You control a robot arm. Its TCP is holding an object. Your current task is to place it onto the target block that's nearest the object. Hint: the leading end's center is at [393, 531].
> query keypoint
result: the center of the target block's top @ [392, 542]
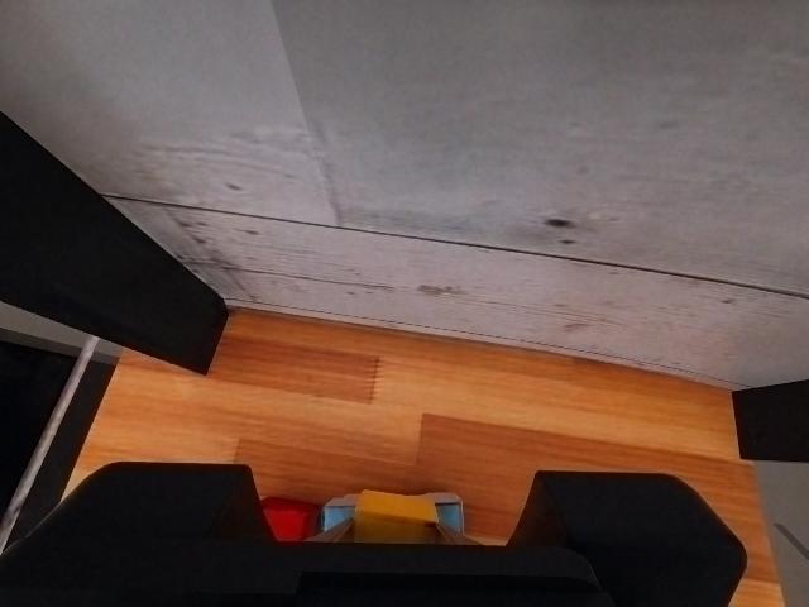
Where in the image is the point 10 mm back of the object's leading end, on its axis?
[392, 541]
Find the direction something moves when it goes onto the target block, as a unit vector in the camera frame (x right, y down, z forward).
[-0.02, 0.34, 0.94]
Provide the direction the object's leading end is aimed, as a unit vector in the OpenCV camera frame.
[0.00, 0.20, 0.98]
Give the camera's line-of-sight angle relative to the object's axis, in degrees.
19
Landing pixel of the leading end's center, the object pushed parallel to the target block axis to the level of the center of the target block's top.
[393, 529]
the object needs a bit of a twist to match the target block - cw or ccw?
ccw
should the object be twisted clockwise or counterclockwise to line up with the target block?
counterclockwise
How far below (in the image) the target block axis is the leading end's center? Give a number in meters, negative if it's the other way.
-0.005
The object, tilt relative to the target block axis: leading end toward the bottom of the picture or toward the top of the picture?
Up
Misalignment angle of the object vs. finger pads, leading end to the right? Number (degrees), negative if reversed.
1
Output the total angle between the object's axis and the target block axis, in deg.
8
